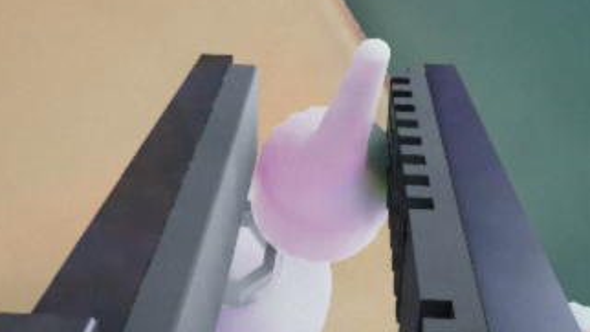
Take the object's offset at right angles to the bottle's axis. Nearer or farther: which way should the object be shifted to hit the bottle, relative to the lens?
Nearer
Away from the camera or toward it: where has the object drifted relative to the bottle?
Away from it
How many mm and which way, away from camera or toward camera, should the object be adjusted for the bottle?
6.1 mm toward the camera.
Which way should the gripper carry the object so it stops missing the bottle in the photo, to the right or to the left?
It should carry it to the left.
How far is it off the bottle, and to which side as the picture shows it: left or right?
9.5 mm to the right
